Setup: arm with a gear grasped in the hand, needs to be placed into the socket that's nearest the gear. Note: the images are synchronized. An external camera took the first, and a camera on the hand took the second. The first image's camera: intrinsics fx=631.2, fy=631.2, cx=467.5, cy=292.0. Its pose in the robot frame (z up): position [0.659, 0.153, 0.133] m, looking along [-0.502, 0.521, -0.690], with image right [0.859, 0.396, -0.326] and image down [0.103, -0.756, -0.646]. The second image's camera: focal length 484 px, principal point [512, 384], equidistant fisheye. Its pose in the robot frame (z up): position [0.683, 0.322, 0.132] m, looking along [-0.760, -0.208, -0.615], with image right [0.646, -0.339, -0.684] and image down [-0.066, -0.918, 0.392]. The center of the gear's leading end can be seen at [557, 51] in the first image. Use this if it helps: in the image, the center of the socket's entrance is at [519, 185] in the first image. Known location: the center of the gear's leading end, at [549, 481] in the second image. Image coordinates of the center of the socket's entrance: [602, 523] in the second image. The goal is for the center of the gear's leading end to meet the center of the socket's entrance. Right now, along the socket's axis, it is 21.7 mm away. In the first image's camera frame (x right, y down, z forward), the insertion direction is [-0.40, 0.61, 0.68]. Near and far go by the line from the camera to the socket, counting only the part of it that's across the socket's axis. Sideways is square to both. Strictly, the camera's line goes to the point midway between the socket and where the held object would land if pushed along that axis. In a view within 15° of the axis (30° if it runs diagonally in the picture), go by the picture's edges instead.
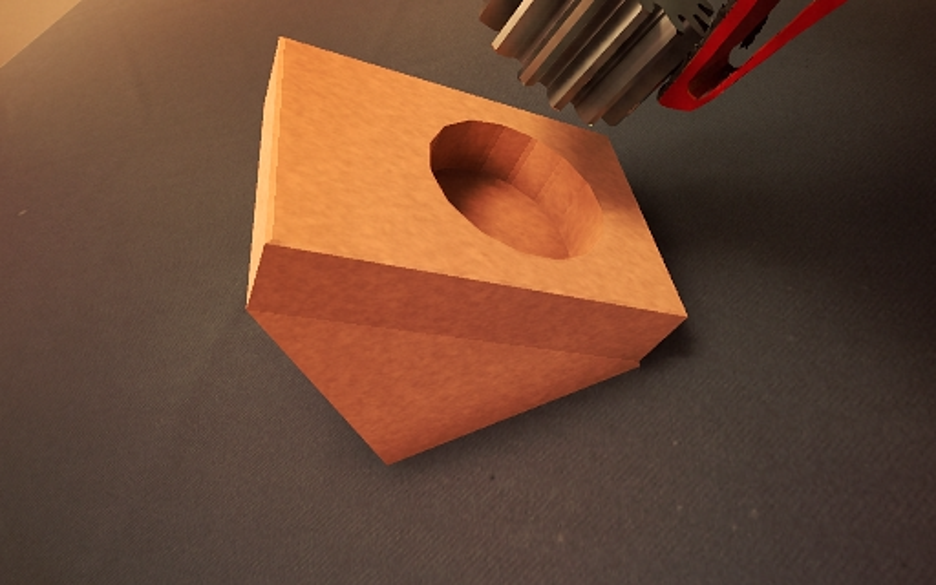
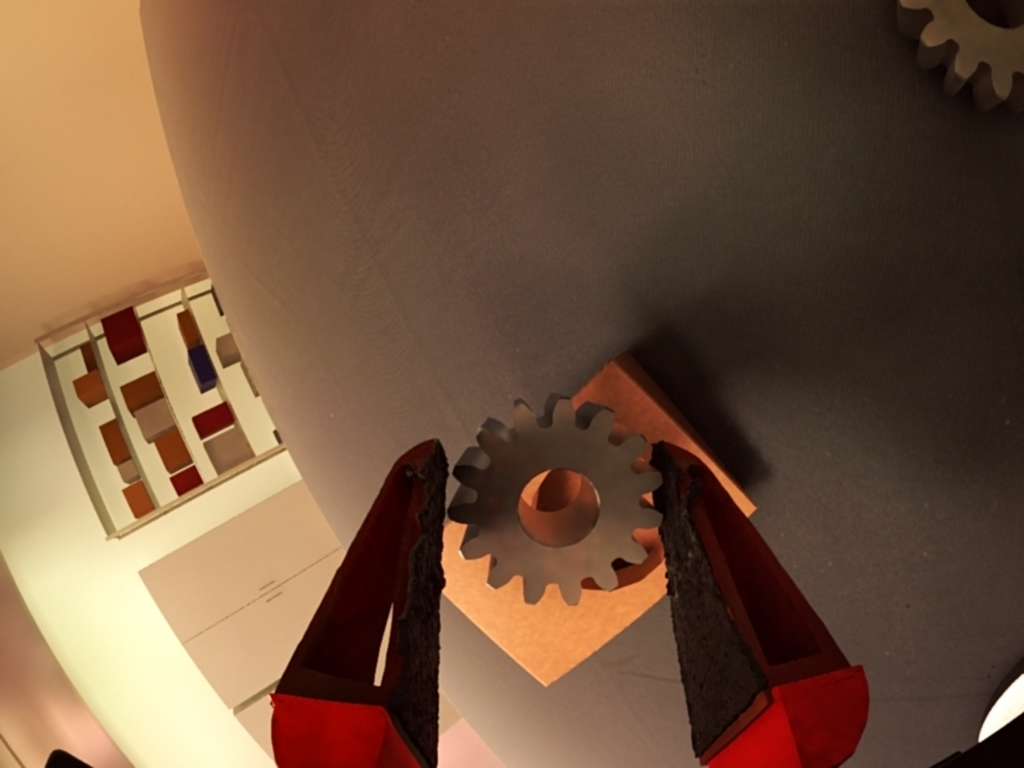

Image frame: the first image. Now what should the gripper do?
Swing the gear's back end 10° left and 3° to the far side, pivoting on its leading end. Move the gear 8 mm right and 20 mm to the near side. Then push it straight in.
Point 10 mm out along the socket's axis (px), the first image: [541, 150]
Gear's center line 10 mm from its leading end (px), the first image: [587, 16]
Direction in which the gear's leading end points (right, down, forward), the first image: [-0.53, 0.48, 0.71]
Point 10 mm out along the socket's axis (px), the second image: [602, 533]
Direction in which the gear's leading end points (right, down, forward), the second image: [0.01, -0.01, 1.00]
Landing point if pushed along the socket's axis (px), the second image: [558, 466]
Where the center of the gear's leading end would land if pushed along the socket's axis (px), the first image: [512, 129]
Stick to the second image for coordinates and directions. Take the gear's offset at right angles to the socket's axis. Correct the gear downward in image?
Yes
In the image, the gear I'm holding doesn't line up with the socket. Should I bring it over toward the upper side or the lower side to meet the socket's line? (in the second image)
lower
